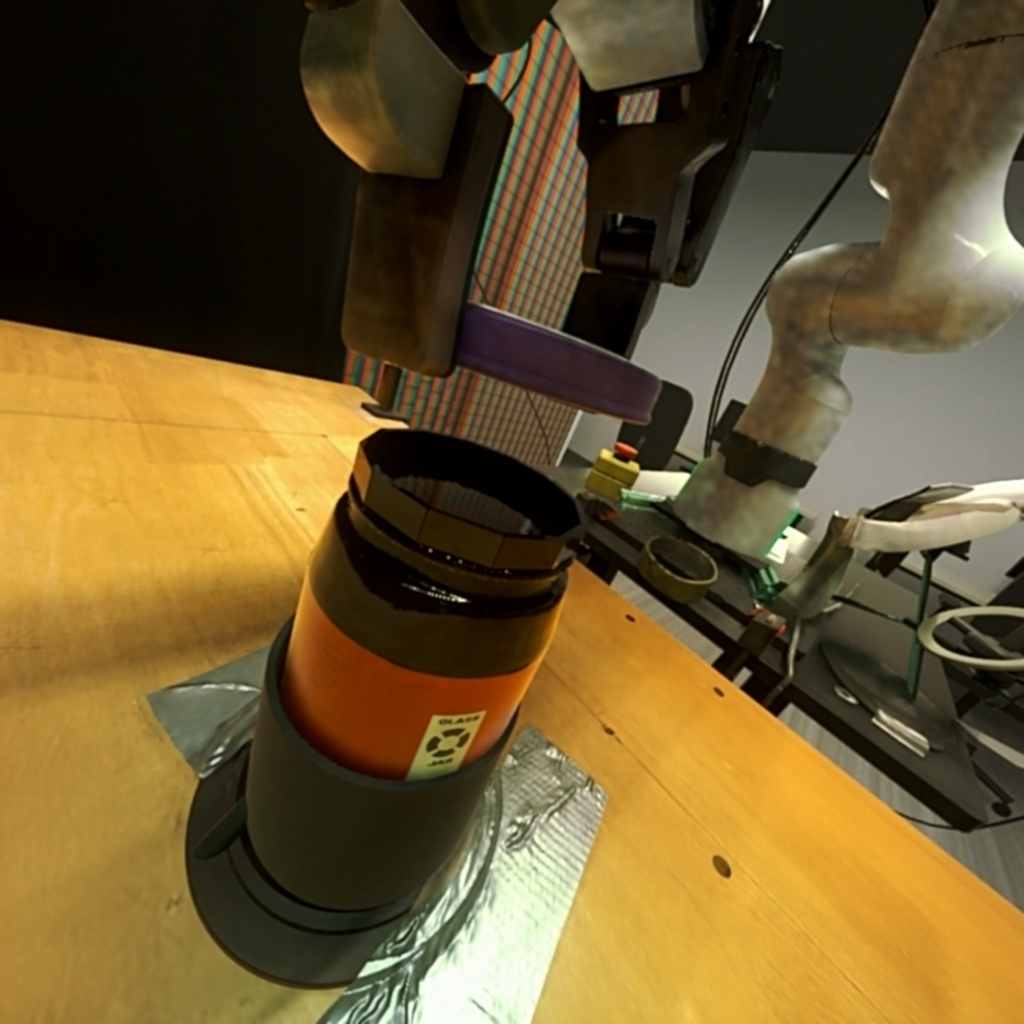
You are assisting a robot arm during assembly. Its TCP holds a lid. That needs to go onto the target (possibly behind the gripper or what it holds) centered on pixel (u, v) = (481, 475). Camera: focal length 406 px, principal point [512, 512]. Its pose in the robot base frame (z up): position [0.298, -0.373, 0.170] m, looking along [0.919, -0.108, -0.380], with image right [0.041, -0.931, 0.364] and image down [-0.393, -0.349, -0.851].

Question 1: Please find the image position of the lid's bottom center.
[512, 376]

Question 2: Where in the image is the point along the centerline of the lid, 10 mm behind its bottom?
[526, 332]

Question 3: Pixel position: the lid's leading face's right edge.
[642, 420]

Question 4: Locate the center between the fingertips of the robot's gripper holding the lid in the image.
[500, 414]

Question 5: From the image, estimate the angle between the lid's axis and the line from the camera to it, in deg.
87

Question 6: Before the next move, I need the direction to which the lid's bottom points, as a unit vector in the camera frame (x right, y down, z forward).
[-0.31, 0.89, 0.34]

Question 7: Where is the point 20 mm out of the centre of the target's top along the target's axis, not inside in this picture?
[509, 401]

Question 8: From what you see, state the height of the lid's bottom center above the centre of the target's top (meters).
0.0255

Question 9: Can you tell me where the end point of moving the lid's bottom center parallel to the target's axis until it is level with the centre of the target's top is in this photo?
[477, 470]

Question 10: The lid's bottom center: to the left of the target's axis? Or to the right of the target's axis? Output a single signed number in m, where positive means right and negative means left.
-0.0013

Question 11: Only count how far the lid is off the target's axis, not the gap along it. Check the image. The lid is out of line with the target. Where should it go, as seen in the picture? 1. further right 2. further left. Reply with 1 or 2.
1

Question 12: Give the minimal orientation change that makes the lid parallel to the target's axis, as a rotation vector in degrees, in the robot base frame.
[3, -3, 0]

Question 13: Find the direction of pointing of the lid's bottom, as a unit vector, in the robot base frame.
[-0.04, -0.06, -1.00]

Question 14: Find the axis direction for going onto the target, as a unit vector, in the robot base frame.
[0.00, 0.00, -1.00]

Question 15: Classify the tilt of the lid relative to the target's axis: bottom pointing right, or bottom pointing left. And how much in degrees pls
3 degrees right

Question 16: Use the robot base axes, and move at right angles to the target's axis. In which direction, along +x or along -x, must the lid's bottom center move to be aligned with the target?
-x

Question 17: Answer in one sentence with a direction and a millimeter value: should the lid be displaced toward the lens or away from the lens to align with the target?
It should be displaced 2.2 mm toward the lens.

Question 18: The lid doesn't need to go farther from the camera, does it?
No, it doesn't.

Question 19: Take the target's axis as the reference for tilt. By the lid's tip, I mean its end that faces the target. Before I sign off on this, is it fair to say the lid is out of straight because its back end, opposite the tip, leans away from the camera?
Yes

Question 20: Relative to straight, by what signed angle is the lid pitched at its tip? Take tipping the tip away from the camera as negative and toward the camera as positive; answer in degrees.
+3°
